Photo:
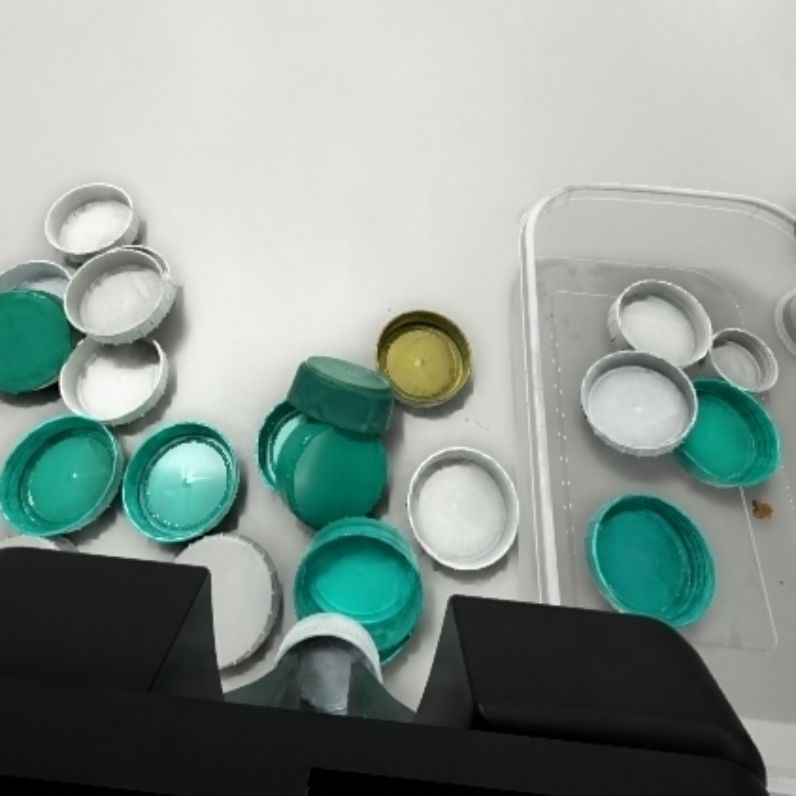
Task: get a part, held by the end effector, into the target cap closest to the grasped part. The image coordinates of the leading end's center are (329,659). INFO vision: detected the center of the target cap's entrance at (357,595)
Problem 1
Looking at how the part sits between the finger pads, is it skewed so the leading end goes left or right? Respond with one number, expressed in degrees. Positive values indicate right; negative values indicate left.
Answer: 2
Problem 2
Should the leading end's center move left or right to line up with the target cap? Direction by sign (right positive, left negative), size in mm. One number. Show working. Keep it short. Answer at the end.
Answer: Leading end at (329,659), target cap at (357,595)
Gap along the axis ≈ 27.3 mm
Pushed straight in, it lands at (340,584)
Its miss has a component of 18.8 px left
Scale that way ≈ 3.21 px/mm
Offset = 18.8 / 3.21 = 5.9 mm
=> 5.9
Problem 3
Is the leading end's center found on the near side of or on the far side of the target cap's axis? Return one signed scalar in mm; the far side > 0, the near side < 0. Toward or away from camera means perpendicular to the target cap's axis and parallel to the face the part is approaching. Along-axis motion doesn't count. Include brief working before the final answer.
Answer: Leading end at (329,659), target cap at (357,595)
Gap along the axis ≈ 27.3 mm
Pushed straight in, it lands at (340,584)
Its miss has a component of 7.8 px to the near side
Scale that way ≈ 2.95 px/mm
Offset = 7.8 / 2.95 = 2.6 mm
=> -2.6
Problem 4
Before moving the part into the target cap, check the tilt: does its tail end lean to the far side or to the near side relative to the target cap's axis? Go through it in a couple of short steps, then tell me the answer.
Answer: Leading end at (329,659)
10 mm back along its center line: (324,690)
If it were straight, that would be at (324,695)
The difference has a component of 4.9 px to the near side
At about 3.7 px/mm, that's 4.9 / 3.7 = 1.3 mm
Its tail end leans asin(1.3 / 10) = 7° that way, so its leading end points to the far side
=> Near side
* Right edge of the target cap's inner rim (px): (420,604)
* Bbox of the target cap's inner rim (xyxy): [296, 536, 419, 652]
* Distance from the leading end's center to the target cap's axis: 6.4 mm
